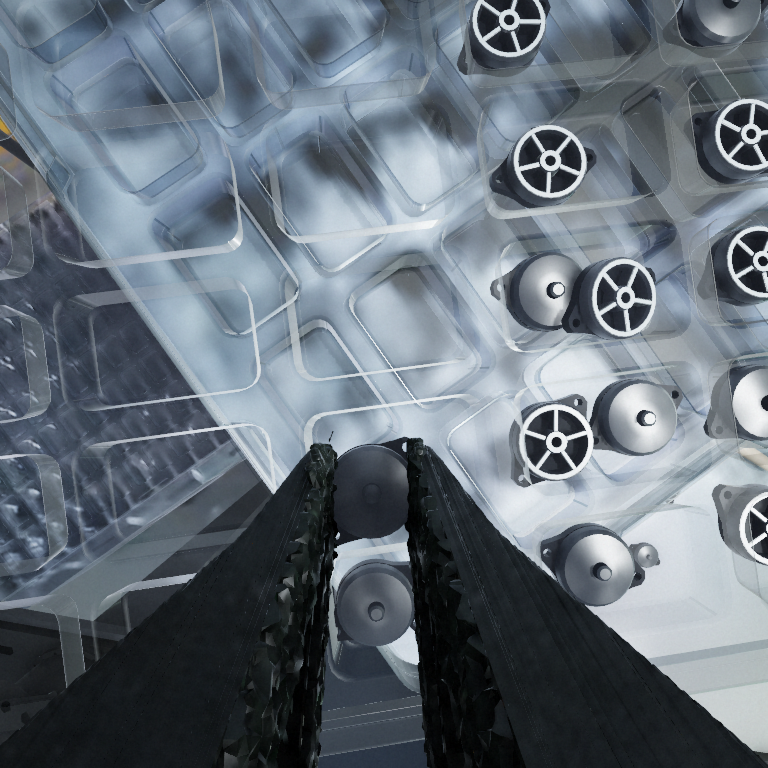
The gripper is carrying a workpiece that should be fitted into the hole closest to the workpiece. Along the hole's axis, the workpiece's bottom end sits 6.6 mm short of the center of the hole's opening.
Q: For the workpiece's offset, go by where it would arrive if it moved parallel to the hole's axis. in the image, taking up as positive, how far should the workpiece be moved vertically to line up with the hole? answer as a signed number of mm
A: +5.1 mm
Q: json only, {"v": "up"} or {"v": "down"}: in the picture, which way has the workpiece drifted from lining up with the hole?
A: {"v": "down"}
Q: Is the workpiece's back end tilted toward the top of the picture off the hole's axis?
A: Yes
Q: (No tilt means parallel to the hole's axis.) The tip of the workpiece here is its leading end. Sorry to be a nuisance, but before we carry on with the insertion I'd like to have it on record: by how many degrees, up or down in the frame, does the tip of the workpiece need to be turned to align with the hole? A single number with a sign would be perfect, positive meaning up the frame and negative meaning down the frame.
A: +5°
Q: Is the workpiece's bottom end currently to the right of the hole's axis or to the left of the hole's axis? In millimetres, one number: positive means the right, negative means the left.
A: -6.6
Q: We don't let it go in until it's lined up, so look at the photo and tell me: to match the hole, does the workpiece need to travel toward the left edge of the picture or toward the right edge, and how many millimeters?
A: Toward the right edge, 6.6 mm
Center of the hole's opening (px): (400, 460)
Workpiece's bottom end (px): (371, 489)
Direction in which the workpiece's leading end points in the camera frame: [-0.04, 0.10, 0.99]
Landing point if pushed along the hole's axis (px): (370, 483)
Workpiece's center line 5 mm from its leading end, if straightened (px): (371, 494)
